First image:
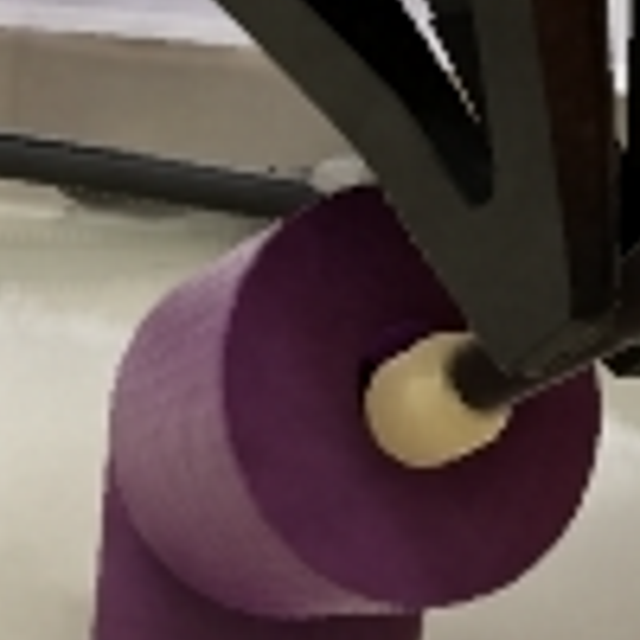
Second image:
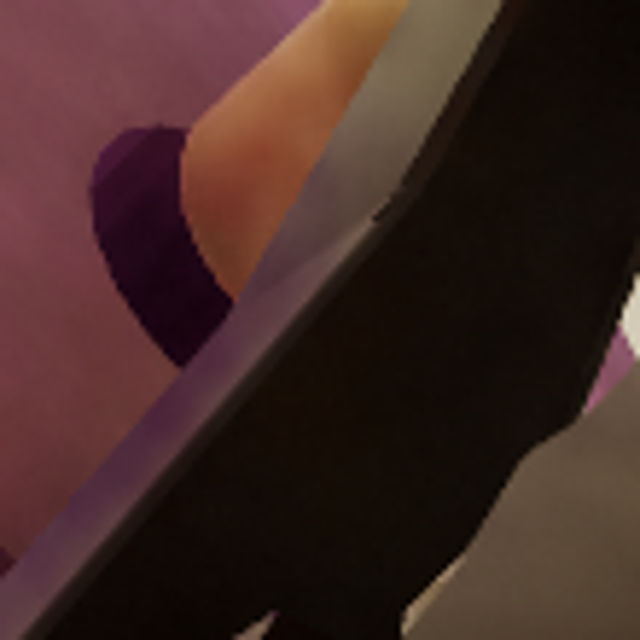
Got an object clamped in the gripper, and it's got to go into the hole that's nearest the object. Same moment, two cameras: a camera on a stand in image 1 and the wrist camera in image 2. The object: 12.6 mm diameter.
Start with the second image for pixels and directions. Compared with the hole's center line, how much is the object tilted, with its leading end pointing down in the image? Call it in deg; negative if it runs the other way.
-1
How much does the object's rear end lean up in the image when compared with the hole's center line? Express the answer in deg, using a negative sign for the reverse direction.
-1
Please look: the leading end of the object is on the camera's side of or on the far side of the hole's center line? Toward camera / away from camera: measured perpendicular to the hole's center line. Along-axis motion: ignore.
Far side
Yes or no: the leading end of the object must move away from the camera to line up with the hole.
No
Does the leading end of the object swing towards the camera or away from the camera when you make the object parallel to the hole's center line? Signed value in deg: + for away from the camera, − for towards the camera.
-6
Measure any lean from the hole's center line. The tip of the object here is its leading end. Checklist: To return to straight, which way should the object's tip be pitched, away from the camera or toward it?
The tip should be pitched 6° toward the camera.
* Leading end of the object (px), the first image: [411, 414]
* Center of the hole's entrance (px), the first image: [421, 390]
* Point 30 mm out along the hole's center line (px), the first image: [555, 348]
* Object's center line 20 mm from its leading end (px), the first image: [500, 368]
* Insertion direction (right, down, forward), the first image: [-0.21, 0.02, 0.98]
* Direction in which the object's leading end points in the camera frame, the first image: [-0.24, 0.13, 0.96]
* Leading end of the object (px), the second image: [288, 251]
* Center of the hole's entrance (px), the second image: [248, 285]
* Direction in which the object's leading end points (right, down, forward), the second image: [-0.63, 0.61, 0.49]
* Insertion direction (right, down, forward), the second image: [-0.65, 0.65, 0.39]
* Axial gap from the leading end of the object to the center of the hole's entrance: 0 mm
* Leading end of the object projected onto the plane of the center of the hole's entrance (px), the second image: [280, 259]
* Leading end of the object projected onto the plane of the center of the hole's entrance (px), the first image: [409, 414]
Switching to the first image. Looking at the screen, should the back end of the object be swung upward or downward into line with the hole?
downward
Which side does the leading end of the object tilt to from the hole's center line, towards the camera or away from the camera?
Towards
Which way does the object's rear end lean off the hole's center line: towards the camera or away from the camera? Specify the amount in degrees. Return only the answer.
4 degrees away
